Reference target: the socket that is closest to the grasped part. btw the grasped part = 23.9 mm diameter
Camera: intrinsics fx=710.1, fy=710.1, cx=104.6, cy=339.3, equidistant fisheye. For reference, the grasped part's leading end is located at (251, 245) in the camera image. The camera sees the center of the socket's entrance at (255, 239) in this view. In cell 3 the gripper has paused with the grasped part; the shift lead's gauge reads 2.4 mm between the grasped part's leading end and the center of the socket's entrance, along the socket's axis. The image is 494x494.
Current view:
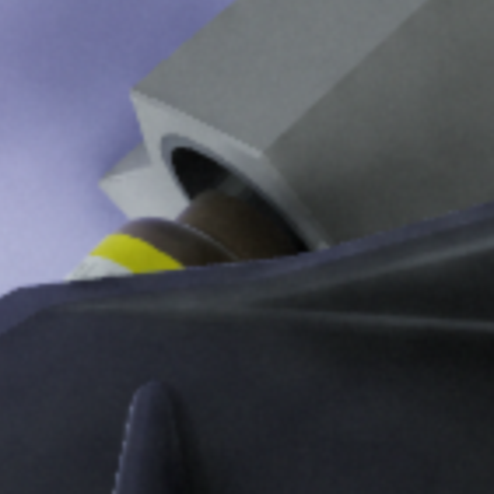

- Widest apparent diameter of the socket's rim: 244 px
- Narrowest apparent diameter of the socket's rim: 59 px
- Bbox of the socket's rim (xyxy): [171, 146, 345, 327]
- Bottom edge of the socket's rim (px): (337, 327)
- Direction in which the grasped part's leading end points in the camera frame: [0.67, -0.72, 0.17]
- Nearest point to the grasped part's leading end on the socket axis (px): (241, 253)
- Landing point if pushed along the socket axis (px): (266, 230)
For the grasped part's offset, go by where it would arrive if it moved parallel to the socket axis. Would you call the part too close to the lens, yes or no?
Yes
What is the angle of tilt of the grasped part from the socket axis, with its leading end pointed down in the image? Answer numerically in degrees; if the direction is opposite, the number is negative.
-4
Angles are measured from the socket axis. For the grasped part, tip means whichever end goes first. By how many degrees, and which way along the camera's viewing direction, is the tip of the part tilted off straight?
10° away from the camera
